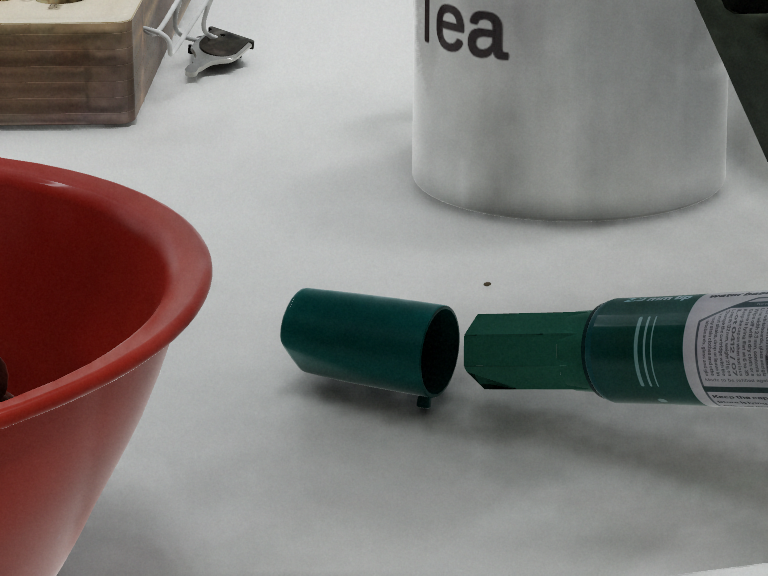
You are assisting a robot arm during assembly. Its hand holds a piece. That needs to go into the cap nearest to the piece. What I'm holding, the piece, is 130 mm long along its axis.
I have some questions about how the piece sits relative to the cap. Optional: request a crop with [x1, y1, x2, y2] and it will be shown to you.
[308, 116, 768, 576]
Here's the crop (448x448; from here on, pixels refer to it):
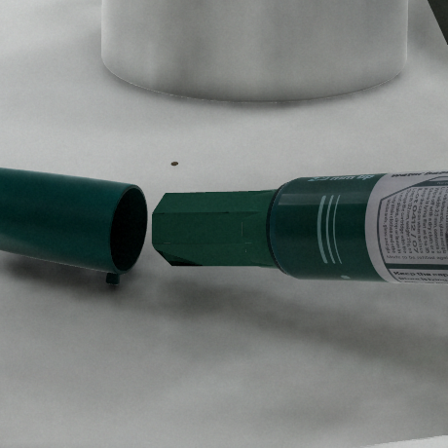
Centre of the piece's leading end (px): (173, 229)
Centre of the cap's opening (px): (128, 229)
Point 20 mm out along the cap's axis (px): (219, 245)
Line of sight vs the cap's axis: 66 degrees
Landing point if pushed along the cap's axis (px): (136, 223)
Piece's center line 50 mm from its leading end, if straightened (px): (411, 269)
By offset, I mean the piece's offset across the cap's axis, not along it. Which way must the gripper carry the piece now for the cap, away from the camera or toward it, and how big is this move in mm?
Toward the camera, 3.3 mm.
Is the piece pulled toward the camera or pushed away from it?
pushed
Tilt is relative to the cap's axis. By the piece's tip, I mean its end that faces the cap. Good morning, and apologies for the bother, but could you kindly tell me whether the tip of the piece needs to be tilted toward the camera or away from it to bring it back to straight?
Toward
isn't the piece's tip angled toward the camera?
no
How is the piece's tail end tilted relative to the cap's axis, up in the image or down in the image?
Up
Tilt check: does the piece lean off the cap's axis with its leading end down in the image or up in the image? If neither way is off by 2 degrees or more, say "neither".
Down
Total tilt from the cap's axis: 16 degrees
